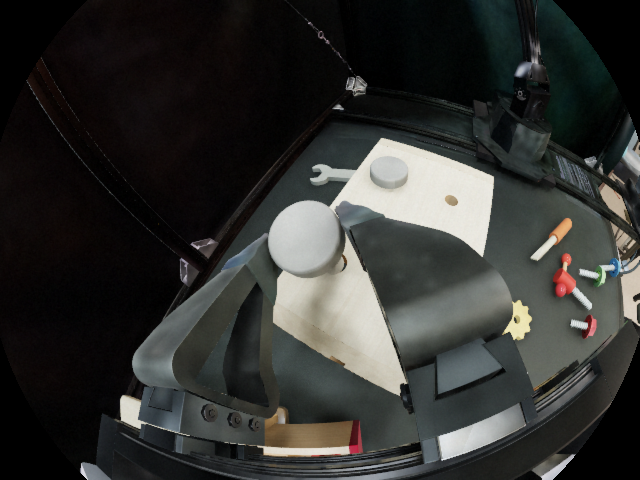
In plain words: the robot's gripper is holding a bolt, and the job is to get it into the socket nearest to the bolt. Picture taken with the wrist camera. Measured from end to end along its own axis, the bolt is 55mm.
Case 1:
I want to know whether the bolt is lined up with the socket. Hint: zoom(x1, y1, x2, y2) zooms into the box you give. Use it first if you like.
zoom(290, 190, 410, 310)
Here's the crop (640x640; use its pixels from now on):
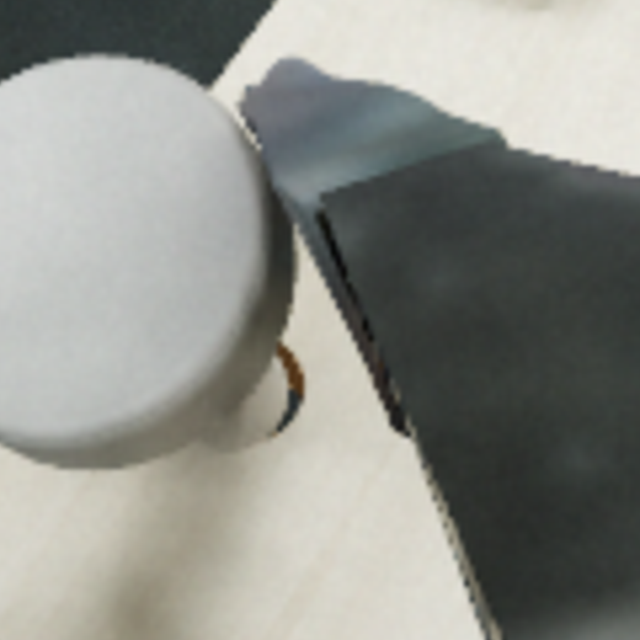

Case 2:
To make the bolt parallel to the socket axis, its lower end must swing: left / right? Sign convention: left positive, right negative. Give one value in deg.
10

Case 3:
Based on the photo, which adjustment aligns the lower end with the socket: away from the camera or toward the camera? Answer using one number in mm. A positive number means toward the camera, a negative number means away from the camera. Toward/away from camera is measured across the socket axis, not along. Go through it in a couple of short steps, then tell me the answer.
Lower end at (230, 394), socket at (243, 388)
Gap along the axis ≈ 10.6 mm
Pushed straight in, it lands at (239, 430)
Its miss has a component of 40.0 px toward the camera
Scale that way ≈ 7.01 px/mm
Offset = 40.0 / 7.01 = 5.7 mm
=> -5.7

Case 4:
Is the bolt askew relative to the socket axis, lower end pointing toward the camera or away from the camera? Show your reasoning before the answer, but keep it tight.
Lower end at (230, 394)
50 mm back along its center line: (83, 257)
If it were straight, that would be at (161, 140)
The difference has a component of 82.3 px toward the camera
At about 9.58 px/mm, that's 82.3 / 9.58 = 8.6 mm
Its top leans asin(8.6 / 50) = 10° that way, so its lower end points away from the camera
=> Away
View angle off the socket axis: 27 degrees
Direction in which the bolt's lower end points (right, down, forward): [0.29, 0.32, 0.90]
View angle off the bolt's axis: 19 degrees
